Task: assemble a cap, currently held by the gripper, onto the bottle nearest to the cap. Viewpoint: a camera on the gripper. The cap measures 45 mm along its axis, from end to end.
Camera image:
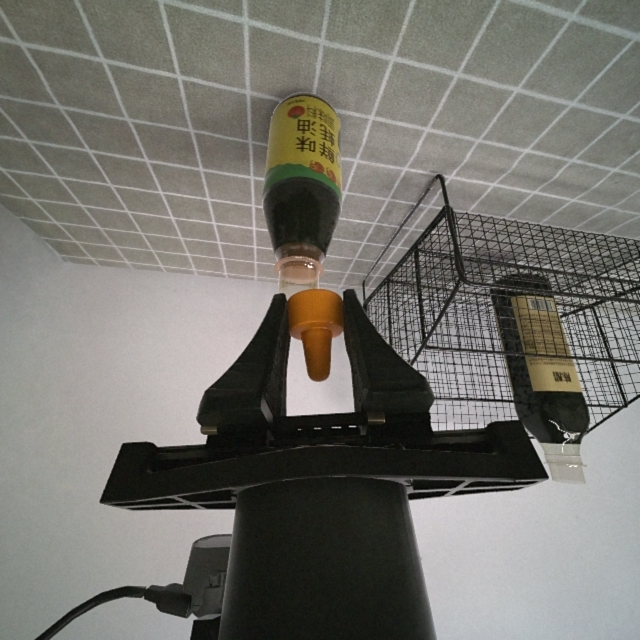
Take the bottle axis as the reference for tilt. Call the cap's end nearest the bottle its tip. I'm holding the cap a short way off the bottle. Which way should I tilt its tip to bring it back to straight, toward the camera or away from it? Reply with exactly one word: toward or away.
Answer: toward

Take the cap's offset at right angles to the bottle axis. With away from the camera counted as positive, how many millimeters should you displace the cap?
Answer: 13 mm

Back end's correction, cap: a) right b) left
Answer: b

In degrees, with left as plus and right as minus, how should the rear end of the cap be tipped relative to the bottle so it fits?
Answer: +4°
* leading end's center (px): [314, 302]
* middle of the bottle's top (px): [299, 274]
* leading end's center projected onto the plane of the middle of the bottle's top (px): [315, 264]
